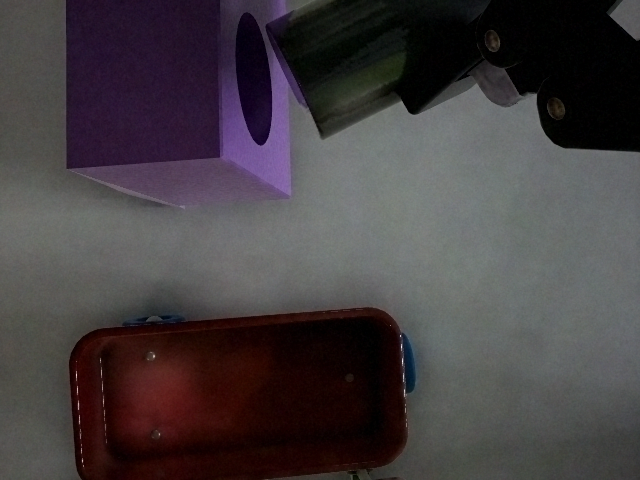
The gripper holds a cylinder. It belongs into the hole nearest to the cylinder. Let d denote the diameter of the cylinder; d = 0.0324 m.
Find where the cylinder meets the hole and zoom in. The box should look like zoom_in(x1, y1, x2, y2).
zoom_in(180, 0, 520, 340)
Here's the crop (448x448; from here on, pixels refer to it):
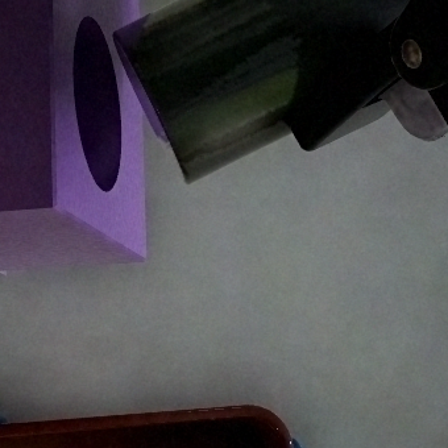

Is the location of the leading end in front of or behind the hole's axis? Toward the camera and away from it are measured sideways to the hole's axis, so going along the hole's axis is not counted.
in front

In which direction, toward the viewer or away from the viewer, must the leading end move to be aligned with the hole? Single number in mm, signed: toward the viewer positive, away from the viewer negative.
-3

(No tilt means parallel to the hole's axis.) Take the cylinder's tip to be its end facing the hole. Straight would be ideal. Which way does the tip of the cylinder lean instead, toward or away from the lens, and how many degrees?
Toward the lens, 16°

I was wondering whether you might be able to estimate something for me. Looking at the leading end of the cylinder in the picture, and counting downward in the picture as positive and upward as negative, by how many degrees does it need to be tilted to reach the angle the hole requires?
-21°

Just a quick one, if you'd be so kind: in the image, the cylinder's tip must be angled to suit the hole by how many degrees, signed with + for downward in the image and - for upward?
-21°

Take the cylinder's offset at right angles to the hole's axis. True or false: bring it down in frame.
False

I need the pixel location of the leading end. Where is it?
(149, 111)

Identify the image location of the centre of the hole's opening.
(99, 105)

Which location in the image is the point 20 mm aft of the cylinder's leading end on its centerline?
(240, 65)

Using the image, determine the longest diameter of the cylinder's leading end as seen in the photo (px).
171

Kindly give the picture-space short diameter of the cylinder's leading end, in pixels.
10

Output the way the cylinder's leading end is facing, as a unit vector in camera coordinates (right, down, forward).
[-0.89, 0.45, 0.00]

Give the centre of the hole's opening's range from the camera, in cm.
19.0 cm

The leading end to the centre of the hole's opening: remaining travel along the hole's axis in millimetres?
11 mm

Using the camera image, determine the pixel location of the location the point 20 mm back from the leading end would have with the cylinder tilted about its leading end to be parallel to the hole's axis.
(251, 101)

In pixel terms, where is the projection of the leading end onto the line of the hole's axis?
(151, 100)
